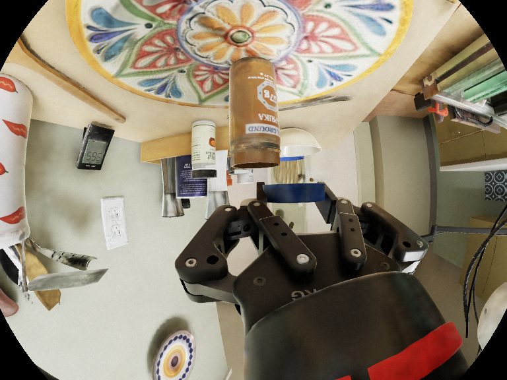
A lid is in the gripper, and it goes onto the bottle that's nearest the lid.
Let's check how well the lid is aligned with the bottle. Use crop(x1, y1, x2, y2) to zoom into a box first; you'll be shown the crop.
crop(170, 70, 420, 320)
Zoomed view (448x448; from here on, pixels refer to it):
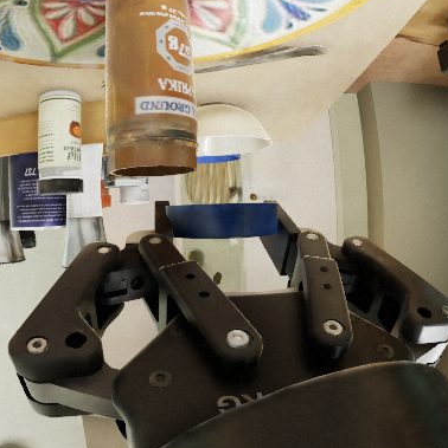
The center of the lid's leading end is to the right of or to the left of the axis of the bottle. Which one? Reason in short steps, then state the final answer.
Leading end at [221, 204], bottle at [153, 172]
Gap along the axis ≈ 17.6 mm
Pushed straight on, it lands at [219, 165]
Its miss has a component of 66.6 px right
Scale that way ≈ 2.1 px/mm
Offset = 66.6 / 2.1 = 31.7 mm
Answer: Right
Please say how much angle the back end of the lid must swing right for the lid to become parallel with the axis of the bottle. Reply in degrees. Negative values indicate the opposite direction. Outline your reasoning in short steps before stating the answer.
Leading end at [221, 204]
10 mm back along its center line: [222, 226]
If it were straight, that would be at [222, 226]
The difference has a component of 0.2 px left
At about 2.19 px/mm, that's 0.2 / 2.19 = 0.1 mm
Its back end leans asin(0.1 / 10) = 1° that way, so its leading end points right
Answer: 1
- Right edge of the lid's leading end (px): [275, 202]
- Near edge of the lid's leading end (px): [228, 203]
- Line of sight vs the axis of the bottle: 84°
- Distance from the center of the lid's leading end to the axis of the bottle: 35.1 mm
